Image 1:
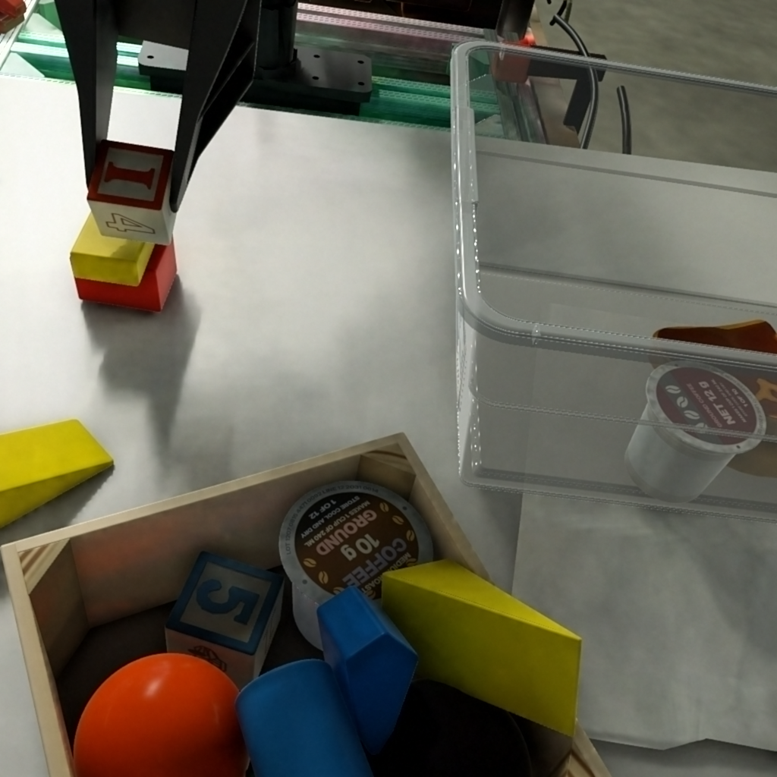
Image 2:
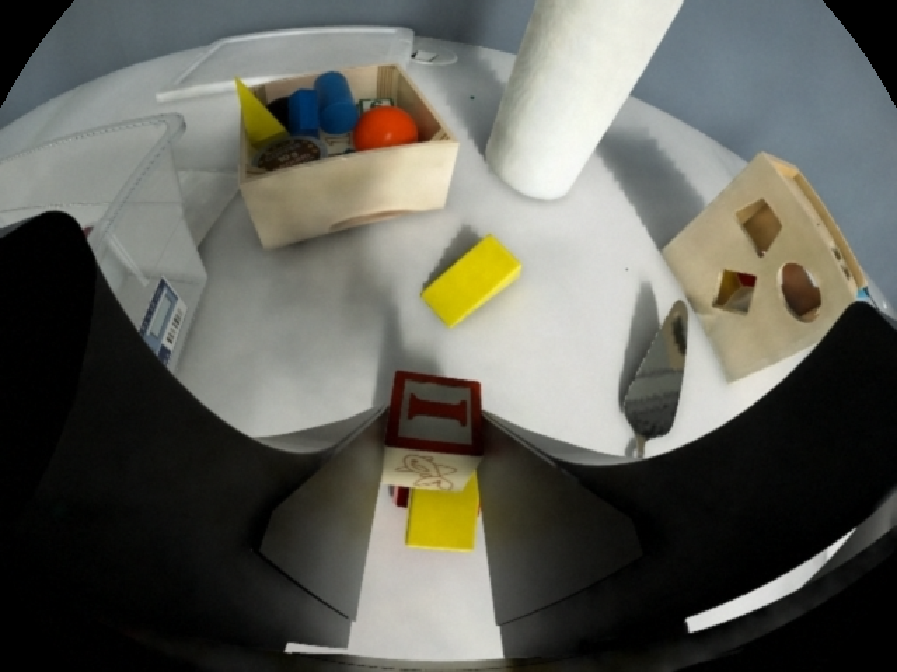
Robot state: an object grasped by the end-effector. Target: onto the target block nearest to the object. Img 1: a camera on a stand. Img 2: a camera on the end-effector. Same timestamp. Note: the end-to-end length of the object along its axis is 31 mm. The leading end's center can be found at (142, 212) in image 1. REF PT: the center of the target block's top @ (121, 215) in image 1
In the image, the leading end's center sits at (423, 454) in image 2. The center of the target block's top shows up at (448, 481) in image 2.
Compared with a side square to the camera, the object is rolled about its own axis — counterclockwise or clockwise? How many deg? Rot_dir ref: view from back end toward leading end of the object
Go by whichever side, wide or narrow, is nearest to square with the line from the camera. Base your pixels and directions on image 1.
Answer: clockwise, 24 degrees

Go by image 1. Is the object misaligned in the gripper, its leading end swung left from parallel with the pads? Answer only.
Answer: no

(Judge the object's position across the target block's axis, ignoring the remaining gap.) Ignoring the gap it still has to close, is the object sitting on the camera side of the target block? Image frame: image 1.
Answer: Yes

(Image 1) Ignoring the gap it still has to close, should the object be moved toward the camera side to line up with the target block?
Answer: No

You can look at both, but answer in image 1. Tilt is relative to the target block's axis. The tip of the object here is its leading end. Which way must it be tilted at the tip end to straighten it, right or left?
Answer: left

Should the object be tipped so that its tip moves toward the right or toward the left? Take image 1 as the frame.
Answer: Its tip should move toward the left.

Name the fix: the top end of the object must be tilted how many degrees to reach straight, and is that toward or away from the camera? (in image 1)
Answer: 22 degrees away from the camera

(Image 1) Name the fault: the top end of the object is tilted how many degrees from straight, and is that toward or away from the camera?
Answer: 22 degrees toward the camera
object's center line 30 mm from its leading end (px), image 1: (131, 173)
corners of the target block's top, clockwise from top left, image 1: (107, 174), (168, 183), (136, 261), (68, 251)
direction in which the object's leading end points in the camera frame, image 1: [-0.13, 0.33, 0.94]
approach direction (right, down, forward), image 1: [-0.15, 0.67, 0.73]
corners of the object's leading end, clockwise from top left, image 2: (389, 417), (461, 426), (462, 493), (380, 484)
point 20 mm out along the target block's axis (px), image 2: (457, 482)
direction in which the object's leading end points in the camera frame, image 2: [-0.19, 0.71, 0.68]
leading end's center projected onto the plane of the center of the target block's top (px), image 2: (421, 455)
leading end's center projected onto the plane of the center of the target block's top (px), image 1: (143, 232)

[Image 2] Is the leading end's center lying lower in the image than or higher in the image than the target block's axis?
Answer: higher

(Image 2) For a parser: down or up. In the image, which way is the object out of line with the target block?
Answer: up
